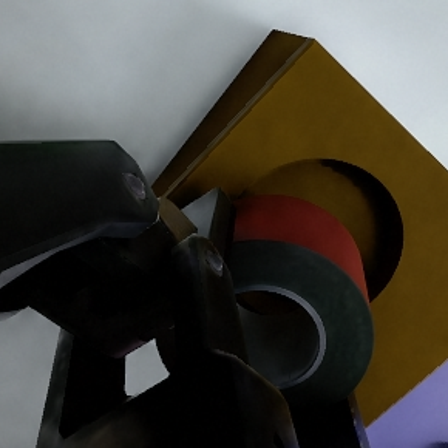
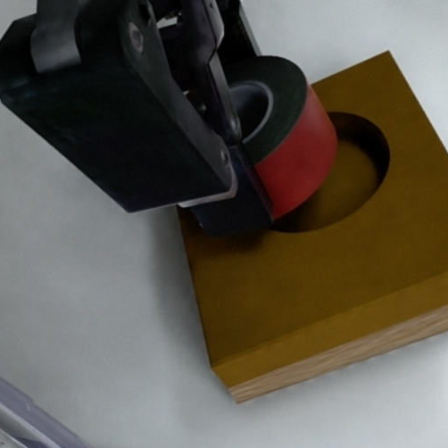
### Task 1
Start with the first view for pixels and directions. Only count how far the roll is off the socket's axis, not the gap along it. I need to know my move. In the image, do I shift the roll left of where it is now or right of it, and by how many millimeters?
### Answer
Right of it, 13.5 mm
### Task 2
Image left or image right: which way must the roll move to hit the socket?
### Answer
Image right
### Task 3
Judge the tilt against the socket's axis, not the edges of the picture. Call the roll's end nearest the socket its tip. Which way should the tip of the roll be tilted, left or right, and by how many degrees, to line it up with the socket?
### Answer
Left, 6 degrees
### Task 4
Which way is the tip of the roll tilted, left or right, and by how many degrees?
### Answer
Right, 6 degrees
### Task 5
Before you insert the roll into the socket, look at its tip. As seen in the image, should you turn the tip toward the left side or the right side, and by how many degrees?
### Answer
The left side, 6 degrees
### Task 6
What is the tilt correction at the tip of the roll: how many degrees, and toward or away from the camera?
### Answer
3° away from the camera
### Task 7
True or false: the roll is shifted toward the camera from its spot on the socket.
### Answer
False
